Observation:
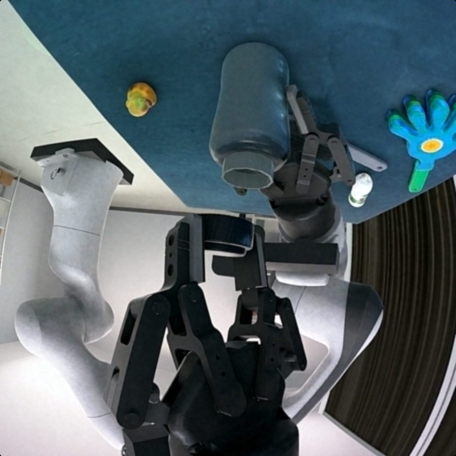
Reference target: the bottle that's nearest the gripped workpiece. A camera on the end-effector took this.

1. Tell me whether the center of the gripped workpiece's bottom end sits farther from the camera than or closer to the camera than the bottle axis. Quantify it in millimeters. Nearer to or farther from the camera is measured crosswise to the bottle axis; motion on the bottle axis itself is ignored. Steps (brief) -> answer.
Leading end at (221, 221), bottle at (246, 179)
Gap along the axis ≈ 32.2 mm
Pushed straight on, it lands at (227, 175)
Its miss has a component of 1.8 px closer to the camera
Scale that way ≈ 0.59 px/mm
Offset = 1.8 / 0.59 = 3.1 mm
Answer: 3.1 mm closer
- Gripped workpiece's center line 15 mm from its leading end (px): (218, 245)
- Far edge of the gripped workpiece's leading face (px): (222, 228)
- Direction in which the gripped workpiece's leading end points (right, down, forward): [0.12, -0.97, 0.20]
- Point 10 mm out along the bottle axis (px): (245, 193)
